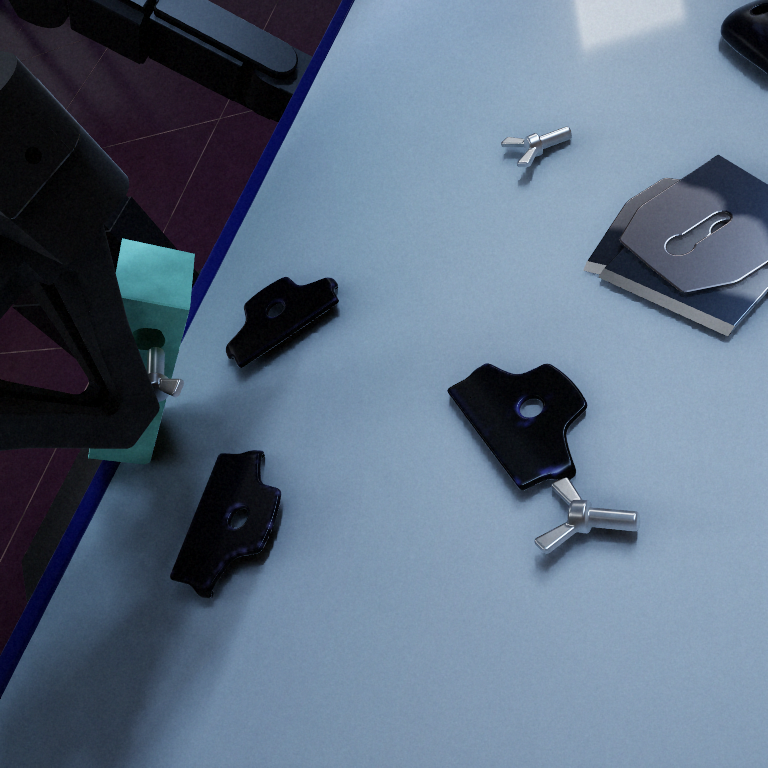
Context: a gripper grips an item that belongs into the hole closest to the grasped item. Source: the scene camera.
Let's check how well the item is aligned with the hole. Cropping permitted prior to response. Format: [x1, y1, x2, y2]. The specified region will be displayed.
[70, 300, 240, 470]
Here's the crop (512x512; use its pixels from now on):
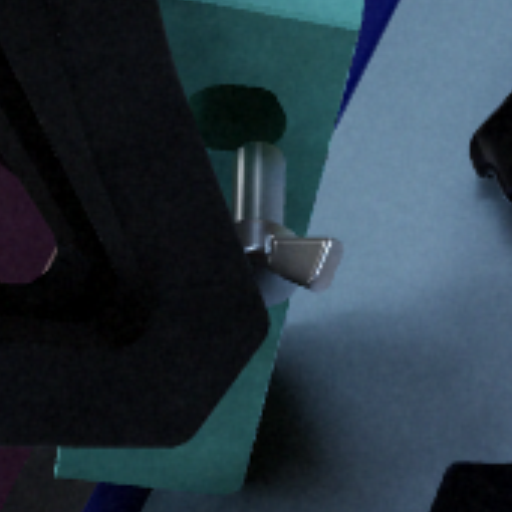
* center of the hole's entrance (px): [235, 119]
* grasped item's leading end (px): [259, 155]
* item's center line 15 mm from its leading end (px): [255, 270]
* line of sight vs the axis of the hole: 48°
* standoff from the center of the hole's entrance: 5 mm
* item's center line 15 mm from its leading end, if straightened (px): [244, 276]
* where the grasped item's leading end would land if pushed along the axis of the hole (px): [263, 120]
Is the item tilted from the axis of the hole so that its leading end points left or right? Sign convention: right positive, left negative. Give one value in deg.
-3
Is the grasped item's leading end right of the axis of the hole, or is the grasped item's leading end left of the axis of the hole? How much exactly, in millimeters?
3 mm right
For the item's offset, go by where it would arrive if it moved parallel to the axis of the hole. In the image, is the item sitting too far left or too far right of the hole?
Right
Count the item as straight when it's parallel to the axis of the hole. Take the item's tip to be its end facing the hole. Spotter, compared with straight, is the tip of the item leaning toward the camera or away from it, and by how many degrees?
Away from the camera, 4°
